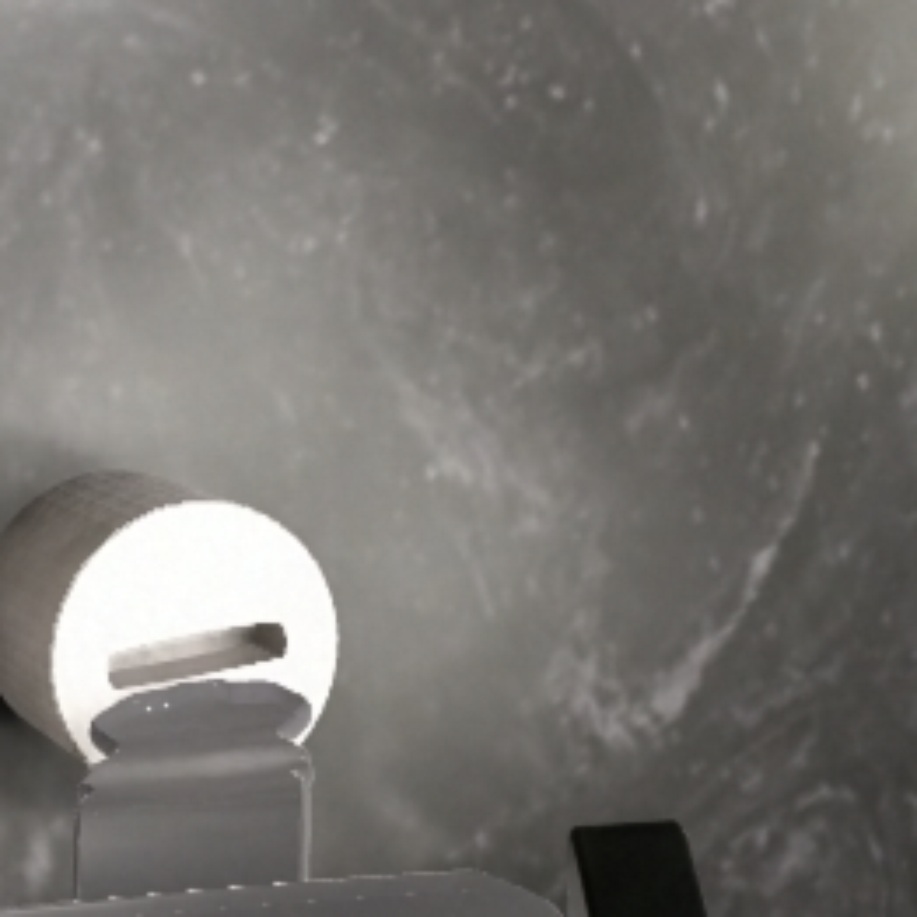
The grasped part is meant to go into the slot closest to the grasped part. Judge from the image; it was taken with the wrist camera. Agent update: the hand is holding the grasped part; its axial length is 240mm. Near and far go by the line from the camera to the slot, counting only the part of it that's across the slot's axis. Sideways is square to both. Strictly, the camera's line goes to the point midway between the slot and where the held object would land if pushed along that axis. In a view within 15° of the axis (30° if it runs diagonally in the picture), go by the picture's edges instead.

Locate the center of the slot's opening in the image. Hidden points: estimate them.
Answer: (197, 654)
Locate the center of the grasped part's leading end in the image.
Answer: (201, 689)
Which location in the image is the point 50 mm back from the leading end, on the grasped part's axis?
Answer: (194, 768)
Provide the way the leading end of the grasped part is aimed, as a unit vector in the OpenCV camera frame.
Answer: [0.13, -0.12, 0.98]
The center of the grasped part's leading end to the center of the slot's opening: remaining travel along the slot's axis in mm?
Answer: 2.1 mm
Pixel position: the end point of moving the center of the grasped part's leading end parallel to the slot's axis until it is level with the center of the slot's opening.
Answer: (195, 686)
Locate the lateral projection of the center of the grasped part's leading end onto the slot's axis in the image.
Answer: (203, 657)
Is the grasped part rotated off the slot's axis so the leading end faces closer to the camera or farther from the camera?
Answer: farther
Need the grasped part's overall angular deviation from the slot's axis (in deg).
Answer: 23°
